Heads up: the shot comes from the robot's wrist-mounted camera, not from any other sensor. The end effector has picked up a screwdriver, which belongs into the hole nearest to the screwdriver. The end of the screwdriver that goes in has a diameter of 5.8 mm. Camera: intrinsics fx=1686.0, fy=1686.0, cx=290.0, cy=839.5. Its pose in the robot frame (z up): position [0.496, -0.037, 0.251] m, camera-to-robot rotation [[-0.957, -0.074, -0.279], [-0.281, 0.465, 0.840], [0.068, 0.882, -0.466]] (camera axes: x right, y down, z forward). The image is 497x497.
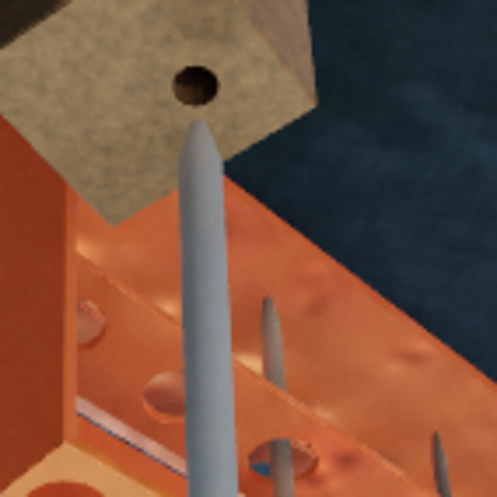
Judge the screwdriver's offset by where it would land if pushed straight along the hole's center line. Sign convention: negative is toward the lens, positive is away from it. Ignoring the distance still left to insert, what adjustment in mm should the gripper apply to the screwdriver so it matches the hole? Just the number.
1.5
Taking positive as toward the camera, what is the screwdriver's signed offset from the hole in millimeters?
+1.5 mm
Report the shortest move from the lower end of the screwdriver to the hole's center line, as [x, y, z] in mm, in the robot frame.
[-0.4, 1.5, 0.0]
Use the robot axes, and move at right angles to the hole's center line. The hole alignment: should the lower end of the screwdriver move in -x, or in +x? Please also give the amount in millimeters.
-x, 0.4 mm
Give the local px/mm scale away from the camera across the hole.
6.4
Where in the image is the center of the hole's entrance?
(195, 86)
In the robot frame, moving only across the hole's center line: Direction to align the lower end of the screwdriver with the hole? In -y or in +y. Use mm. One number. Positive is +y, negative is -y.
1.5
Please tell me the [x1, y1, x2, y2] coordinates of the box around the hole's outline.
[171, 66, 218, 106]
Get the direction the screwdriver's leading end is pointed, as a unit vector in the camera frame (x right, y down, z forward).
[-0.05, -0.87, 0.49]
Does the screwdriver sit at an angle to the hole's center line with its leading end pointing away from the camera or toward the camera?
Away
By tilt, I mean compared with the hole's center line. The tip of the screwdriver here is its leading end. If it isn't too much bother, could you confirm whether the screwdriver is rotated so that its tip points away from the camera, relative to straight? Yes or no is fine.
Yes
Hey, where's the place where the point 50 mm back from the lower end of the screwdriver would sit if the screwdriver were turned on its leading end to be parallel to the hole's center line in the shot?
(216, 420)
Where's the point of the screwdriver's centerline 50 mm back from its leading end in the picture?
(209, 410)
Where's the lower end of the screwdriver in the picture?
(198, 128)
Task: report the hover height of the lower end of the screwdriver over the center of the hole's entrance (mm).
10.1 mm
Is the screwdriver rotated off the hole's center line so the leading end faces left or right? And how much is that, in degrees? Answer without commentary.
Right, 1 deg
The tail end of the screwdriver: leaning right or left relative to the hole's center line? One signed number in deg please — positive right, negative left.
-1
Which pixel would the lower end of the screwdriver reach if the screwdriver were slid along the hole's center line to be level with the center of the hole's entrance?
(195, 76)
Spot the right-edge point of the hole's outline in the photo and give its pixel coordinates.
(219, 85)
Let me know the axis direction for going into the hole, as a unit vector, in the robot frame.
[0.00, 0.00, -1.00]
